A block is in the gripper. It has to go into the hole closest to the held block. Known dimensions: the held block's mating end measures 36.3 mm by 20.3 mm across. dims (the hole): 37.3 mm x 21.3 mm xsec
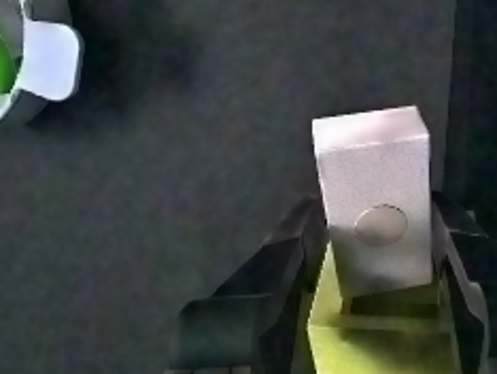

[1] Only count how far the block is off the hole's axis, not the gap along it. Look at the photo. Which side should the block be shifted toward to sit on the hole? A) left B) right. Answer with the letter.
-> B
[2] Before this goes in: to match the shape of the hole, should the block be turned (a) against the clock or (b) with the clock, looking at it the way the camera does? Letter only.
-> b
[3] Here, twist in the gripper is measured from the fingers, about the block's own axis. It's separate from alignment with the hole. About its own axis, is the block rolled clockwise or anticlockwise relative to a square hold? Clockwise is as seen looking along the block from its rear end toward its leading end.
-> Anticlockwise
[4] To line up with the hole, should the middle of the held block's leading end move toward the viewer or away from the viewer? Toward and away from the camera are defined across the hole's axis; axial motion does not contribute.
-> Toward
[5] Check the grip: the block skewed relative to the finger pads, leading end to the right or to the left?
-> Right
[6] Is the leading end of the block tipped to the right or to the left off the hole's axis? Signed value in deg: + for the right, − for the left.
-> 1.1
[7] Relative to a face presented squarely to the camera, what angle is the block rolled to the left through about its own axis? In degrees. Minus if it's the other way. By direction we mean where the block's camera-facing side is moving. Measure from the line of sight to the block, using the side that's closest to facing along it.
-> -4.9
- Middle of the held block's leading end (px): [383, 272]
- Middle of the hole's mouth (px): [391, 294]
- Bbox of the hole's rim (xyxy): [339, 271, 439, 319]
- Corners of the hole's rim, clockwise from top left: [348, 271], [439, 275], [439, 319], [339, 314]
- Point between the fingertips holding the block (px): [376, 207]
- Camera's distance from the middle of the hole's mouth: 20.1 cm
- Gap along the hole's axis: 1.4 mm
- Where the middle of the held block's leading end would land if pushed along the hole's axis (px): [383, 275]
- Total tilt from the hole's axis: 1.1 deg
